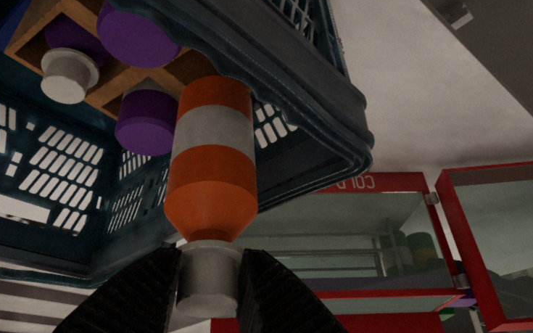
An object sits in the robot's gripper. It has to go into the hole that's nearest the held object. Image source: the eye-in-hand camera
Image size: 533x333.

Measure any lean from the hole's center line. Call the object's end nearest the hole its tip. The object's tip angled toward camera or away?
away
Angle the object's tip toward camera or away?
toward
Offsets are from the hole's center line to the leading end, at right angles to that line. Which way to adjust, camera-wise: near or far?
Far.
